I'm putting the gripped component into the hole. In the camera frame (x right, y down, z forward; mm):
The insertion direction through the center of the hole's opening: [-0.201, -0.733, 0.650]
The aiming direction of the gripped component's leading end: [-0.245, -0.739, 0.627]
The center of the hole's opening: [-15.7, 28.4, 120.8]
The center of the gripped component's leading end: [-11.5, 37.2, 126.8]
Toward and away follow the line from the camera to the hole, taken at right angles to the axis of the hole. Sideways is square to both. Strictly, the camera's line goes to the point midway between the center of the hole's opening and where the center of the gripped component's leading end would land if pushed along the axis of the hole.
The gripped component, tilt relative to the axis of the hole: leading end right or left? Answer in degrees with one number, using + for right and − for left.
-3

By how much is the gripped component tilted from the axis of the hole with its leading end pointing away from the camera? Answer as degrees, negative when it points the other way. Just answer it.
-1

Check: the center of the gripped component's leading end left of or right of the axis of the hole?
right

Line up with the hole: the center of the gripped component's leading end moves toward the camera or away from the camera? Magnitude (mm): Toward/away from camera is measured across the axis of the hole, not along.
10.3 mm toward
